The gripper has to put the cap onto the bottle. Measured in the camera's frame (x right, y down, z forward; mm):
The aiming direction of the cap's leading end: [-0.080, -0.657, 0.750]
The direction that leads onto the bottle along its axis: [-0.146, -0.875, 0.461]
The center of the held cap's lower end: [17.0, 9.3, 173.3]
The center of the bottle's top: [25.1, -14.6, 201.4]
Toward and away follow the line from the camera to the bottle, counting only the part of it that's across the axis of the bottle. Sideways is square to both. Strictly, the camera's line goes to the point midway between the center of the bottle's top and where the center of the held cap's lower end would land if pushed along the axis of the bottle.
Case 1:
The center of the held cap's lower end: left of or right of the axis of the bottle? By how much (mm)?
left, 9.9 mm

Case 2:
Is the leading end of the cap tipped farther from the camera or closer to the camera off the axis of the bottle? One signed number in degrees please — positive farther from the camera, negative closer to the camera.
21

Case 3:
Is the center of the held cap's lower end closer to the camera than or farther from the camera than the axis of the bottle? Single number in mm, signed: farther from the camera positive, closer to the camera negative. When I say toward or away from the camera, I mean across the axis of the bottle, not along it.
-16.0
